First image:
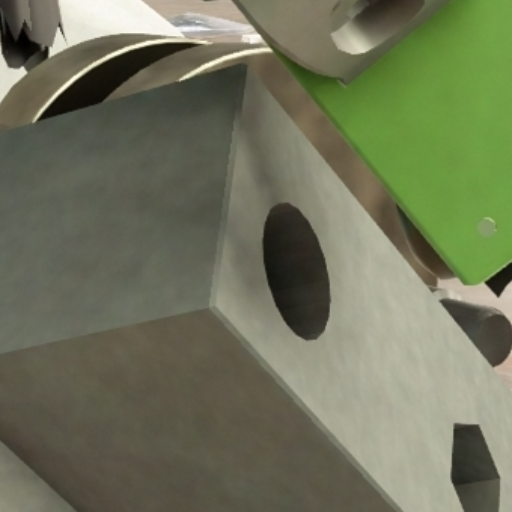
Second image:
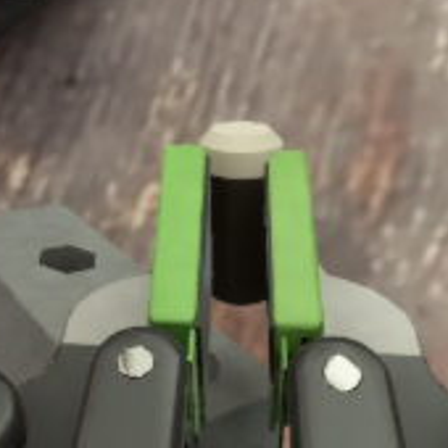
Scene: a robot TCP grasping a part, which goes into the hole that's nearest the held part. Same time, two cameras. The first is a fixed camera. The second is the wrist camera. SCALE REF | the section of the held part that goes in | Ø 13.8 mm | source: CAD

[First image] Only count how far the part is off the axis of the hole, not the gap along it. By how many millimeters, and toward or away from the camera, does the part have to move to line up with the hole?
9.4 mm away from the camera.
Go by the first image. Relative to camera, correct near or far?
Far
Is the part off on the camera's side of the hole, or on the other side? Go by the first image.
the camera's side
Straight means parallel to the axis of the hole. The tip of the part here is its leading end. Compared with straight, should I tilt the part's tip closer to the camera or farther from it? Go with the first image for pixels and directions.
Farther from the camera.
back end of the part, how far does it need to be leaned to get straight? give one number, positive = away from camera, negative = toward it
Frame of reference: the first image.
-8°
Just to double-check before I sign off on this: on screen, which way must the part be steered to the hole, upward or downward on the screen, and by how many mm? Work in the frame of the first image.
Downward, 2.9 mm
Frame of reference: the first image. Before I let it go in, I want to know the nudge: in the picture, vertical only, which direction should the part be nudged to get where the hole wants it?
Down
